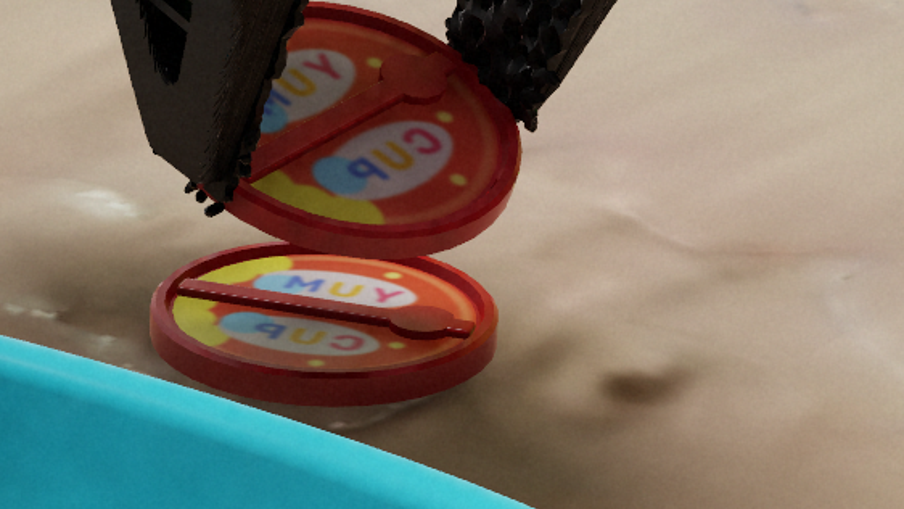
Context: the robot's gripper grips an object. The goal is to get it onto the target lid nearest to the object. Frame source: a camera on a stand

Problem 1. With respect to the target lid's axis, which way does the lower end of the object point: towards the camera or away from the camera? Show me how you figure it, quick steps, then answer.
If it were straight, the object would be seen about 69° from end-on
It's seen about 52° from end-on
Its tail end leans 69 - 52 = 17° towards the camera, so its lower end points away from the camera
So: Away
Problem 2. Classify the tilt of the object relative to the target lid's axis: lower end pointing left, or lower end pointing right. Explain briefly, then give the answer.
Lower end at (338, 136)
10 mm back along its center line: (355, 80)
If it were straight, that would be at (341, 68)
The difference has a component of 14.1 px right
At about 7.37 px/mm, that's 14.1 / 7.37 = 1.9 mm
Its tail end leans asin(1.9 / 10) = 11° that way, so its lower end points left
So: Left
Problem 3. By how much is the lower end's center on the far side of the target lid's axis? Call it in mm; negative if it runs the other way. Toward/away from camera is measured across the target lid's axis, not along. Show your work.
Lower end at (338, 136), target lid at (325, 303)
Gap along the axis ≈ 31.6 mm
Pushed straight on, it lands at (331, 347)
Its miss has a component of 44.2 px towards the camera
Scale that way ≈ 2.8 px/mm
Offset = 44.2 / 2.8 = 15.8 mm
So: -15.8
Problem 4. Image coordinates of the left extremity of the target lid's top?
(149, 297)
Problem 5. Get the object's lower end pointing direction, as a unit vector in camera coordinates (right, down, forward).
[-0.26, 0.75, 0.61]
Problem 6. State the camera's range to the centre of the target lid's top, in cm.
57.9 cm
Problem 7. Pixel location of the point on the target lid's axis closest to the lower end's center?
(332, 97)
